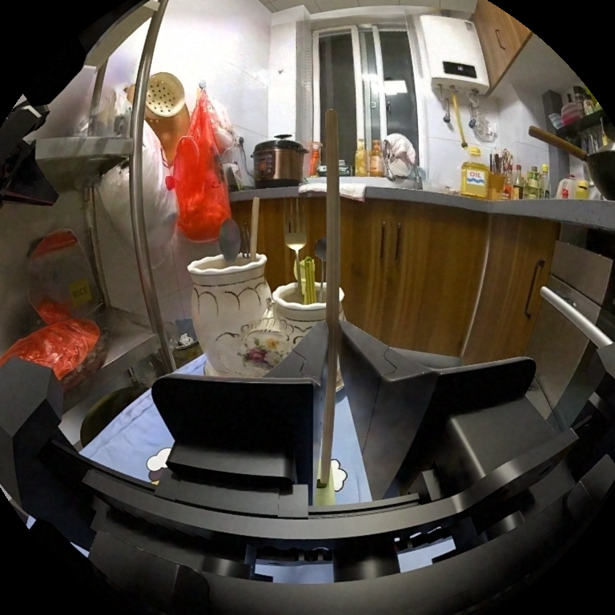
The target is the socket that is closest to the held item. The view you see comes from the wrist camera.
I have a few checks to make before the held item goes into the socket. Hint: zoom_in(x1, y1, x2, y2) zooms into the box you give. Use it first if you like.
zoom_in(260, 430, 360, 530)
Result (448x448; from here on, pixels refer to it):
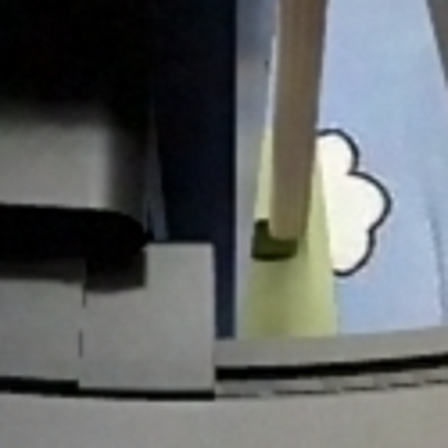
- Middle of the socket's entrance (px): (272, 239)
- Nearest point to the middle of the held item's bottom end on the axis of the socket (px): (272, 234)
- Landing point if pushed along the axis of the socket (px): (287, 230)
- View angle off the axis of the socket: 25.9°
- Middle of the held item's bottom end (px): (288, 225)
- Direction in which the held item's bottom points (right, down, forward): [0.01, 0.94, 0.33]
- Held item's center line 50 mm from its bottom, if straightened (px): (299, 61)

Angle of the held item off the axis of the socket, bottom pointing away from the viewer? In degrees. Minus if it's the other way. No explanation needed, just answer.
-3.5

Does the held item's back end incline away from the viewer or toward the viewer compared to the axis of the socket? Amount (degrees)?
Away, 3.5°
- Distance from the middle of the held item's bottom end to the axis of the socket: 3.1 mm
